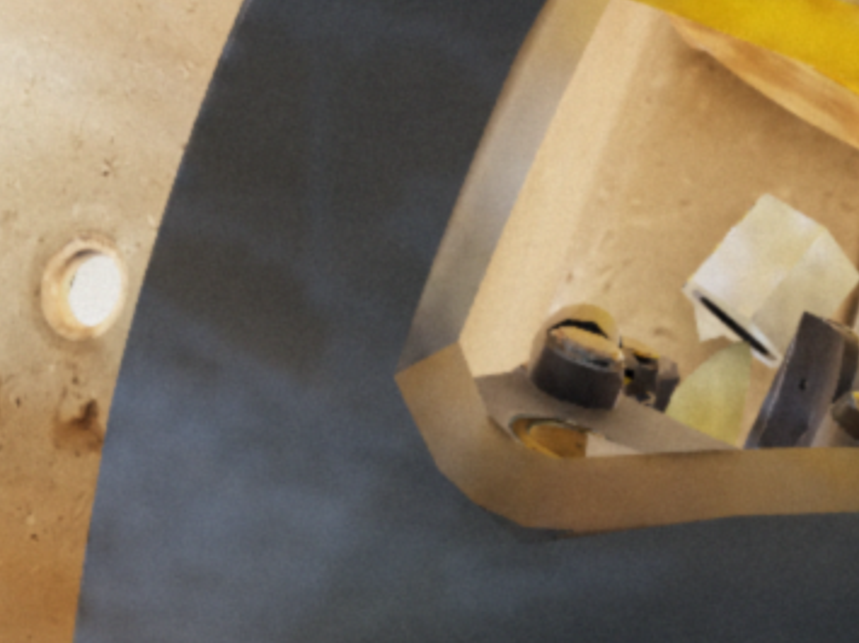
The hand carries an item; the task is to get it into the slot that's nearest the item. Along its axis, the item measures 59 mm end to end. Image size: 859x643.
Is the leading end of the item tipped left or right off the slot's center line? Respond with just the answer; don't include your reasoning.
Left
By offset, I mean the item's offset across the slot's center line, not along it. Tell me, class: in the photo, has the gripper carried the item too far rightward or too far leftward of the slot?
It has carried it too far rightward.
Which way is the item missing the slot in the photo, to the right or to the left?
It's missing it to the right.
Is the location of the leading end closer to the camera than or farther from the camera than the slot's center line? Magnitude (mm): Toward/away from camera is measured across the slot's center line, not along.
Hard to tell from this view: probably between 4 mm closer and 7 mm farther. I'd look again from closer, or from another side.
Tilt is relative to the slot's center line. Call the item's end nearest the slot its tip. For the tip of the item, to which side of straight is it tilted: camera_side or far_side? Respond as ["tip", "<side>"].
["tip", "far_side"]
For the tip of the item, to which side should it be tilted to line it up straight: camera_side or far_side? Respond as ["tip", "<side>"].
["tip", "camera_side"]
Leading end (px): (746, 341)
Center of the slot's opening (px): (733, 326)
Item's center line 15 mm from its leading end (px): (710, 403)
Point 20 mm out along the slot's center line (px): (669, 403)
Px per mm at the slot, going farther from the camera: 1.0
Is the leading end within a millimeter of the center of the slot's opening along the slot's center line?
Yes
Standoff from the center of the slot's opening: 0 mm
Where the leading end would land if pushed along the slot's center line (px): (747, 339)
